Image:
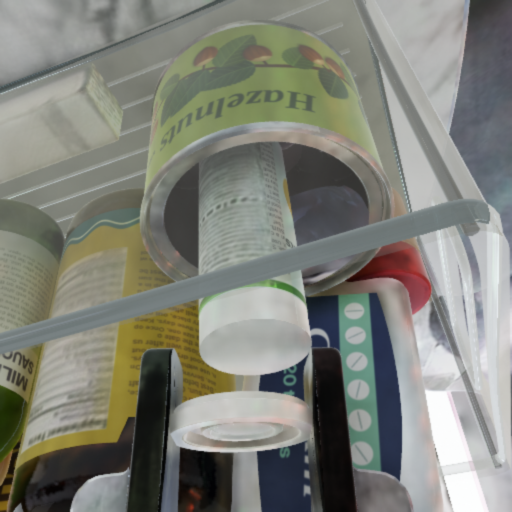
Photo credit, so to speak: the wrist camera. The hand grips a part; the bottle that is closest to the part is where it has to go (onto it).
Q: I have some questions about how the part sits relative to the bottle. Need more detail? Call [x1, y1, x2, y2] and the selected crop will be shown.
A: [110, 242, 380, 512]
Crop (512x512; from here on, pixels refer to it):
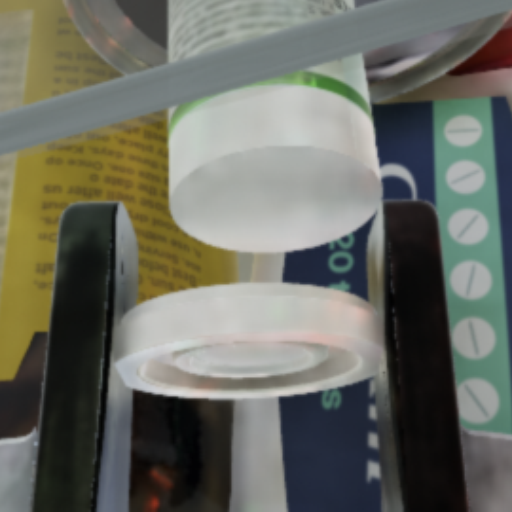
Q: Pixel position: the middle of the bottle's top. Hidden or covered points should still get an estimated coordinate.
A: [276, 204]
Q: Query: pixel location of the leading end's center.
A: [249, 321]
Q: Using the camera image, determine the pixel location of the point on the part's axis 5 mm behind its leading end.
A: [250, 362]
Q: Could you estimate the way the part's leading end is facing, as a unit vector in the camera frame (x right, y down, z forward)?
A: [-0.04, -0.85, 0.52]
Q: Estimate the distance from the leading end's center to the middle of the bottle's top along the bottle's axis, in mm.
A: 17
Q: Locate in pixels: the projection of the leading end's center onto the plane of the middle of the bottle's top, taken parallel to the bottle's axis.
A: [243, 197]
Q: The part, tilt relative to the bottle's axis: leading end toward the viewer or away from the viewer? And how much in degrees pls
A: 8 deg toward
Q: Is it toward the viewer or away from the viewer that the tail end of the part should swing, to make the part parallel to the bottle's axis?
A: Toward
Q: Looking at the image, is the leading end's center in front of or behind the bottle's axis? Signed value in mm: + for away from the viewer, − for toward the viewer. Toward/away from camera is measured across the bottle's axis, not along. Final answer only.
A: -2
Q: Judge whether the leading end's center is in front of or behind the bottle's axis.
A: In front
